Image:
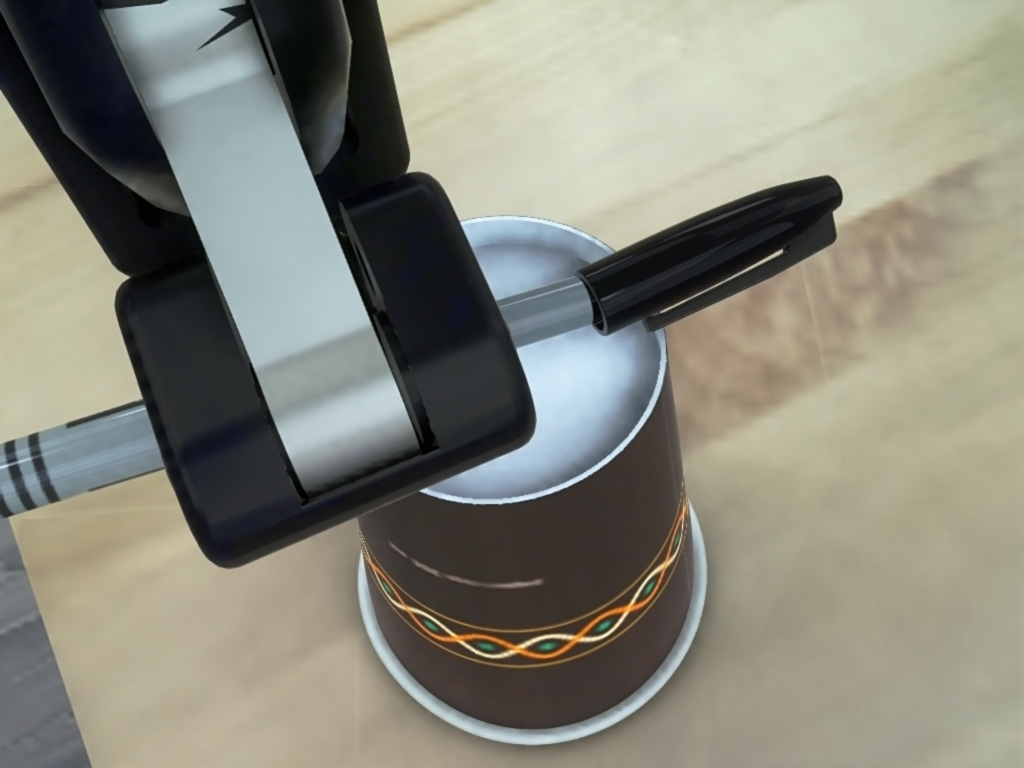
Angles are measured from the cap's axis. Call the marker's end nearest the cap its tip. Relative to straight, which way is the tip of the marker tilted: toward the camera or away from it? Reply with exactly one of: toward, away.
away
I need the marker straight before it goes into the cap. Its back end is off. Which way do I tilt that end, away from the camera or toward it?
Away from the camera.
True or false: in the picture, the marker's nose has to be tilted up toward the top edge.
True
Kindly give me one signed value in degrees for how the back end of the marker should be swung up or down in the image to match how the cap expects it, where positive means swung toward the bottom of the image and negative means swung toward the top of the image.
+7°
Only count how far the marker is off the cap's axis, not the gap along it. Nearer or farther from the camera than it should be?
nearer
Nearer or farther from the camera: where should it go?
farther
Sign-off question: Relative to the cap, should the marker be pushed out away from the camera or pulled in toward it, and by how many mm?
Out away from the camera, 3.0 mm
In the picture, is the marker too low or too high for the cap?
It's too high in the picture.
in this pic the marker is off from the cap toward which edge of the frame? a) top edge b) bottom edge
a
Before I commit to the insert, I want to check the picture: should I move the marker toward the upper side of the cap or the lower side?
Move it toward the lower side in the picture.
